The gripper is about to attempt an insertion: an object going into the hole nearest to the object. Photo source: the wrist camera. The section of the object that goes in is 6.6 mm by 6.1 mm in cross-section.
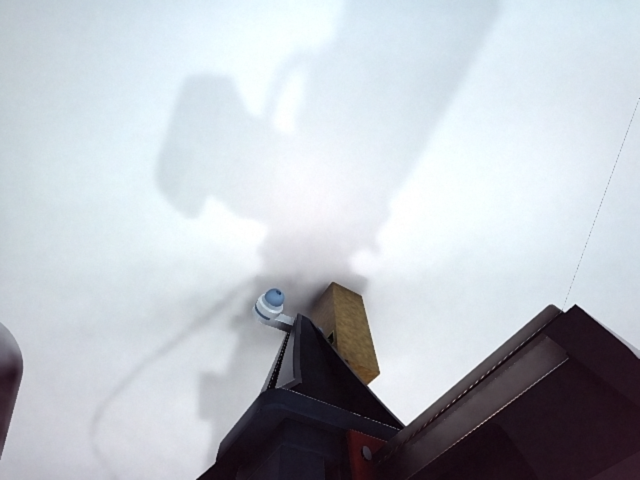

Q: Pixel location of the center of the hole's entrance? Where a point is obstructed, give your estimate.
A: x=330, y=340
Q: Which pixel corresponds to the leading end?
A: x=320, y=336
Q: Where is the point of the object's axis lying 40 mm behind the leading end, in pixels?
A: x=256, y=310
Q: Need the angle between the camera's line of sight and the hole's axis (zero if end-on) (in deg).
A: 64°
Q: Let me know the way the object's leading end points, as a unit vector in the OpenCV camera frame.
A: [0.84, 0.46, 0.30]
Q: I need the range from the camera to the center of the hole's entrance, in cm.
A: 15.4 cm
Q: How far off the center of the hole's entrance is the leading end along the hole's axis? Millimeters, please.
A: 7.6 mm
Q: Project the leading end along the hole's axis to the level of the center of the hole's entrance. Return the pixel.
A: x=331, y=341
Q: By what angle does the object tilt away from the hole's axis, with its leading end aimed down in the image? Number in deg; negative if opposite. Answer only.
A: -1
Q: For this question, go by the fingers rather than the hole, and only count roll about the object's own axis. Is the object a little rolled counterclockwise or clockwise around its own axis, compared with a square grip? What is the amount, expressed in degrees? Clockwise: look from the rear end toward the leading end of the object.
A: Can't tell exactly from this view: probably between 29° clockwise and 9° counterclockwise. A closer look or another angle would help.
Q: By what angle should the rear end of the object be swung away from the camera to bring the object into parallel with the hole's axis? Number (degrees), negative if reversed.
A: 3
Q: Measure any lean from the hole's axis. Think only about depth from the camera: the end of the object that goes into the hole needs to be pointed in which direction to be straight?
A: Toward the camera
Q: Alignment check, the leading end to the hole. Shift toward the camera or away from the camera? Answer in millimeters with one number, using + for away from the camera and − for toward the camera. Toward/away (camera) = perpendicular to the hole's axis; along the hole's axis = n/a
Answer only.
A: 1.9
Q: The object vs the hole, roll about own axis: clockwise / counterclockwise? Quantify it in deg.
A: Unclear from this view: probably between 15° clockwise and 24° counterclockwise. I'd look again from closer, or from another side.
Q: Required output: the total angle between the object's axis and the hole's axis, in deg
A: 3°
